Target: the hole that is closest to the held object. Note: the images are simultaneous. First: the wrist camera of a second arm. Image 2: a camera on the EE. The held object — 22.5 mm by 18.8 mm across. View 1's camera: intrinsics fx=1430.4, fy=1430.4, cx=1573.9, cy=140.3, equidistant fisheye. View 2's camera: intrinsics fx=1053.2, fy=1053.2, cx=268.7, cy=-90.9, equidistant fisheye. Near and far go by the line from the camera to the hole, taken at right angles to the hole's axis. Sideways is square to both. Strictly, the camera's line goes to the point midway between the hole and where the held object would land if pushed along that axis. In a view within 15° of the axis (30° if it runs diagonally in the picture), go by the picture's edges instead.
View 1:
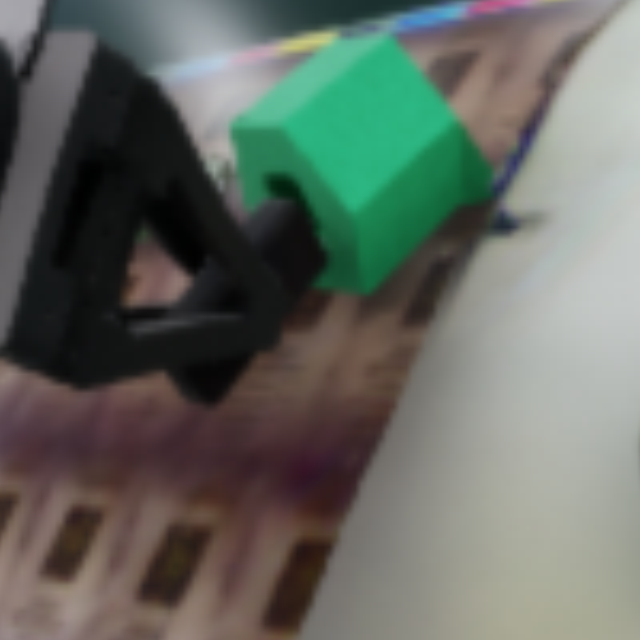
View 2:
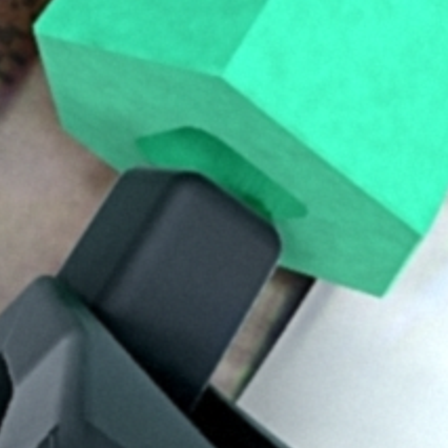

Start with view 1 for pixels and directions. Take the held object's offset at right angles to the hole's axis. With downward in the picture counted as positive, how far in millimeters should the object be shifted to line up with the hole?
-4 mm
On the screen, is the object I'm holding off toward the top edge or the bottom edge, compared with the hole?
bottom
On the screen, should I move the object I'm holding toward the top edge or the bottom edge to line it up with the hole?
top
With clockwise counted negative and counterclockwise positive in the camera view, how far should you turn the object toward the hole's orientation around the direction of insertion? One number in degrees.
+4°
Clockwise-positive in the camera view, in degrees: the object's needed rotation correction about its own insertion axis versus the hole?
-4°
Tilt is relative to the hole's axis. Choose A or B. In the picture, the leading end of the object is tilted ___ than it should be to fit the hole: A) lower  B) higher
B
